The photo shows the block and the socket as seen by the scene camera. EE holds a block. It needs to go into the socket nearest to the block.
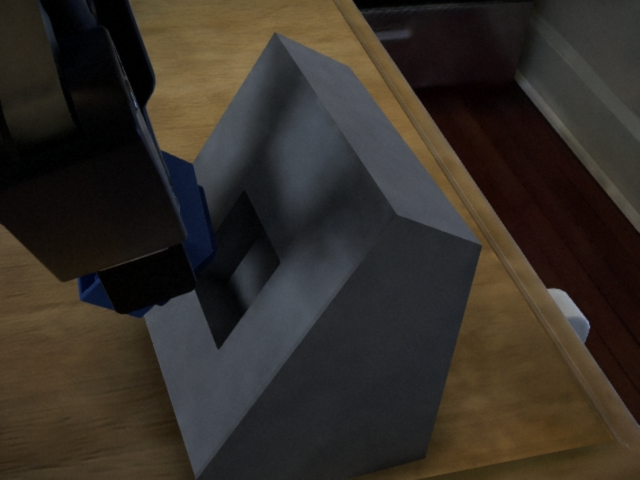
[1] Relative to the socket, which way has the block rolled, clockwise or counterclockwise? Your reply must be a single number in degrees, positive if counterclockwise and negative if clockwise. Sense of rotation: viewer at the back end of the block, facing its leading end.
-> -11.4
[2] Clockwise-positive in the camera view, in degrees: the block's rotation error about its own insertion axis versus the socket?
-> 11.4°
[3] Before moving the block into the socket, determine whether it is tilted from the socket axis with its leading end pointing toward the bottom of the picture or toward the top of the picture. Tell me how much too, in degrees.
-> Down, 3.8 deg
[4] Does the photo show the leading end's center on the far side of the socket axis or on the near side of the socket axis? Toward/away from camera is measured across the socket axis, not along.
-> Far side
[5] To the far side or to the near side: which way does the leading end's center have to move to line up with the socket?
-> Near side
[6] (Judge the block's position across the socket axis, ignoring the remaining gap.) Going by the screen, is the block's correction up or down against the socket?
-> The correction is down on the screen.
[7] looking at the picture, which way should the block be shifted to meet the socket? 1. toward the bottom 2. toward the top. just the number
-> 1
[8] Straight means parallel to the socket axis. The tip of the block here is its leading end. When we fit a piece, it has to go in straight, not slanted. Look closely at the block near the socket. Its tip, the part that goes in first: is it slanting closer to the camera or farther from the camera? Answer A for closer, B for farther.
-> B
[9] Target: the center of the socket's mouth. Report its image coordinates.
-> [231, 268]
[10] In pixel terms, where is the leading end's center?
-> [181, 245]
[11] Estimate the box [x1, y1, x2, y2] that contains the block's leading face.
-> [146, 181, 220, 311]
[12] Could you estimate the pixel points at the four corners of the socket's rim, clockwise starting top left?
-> [244, 188], [281, 262], [218, 350], [188, 273]
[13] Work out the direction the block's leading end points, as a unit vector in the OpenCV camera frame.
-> [0.70, 0.29, 0.65]
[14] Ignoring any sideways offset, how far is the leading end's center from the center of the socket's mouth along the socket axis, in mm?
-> 14.7 mm
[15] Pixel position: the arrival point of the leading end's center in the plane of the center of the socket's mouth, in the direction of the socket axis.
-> [225, 258]
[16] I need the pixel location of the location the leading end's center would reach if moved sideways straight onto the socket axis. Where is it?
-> [186, 256]
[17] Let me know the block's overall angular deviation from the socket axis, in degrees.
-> 6.1 deg
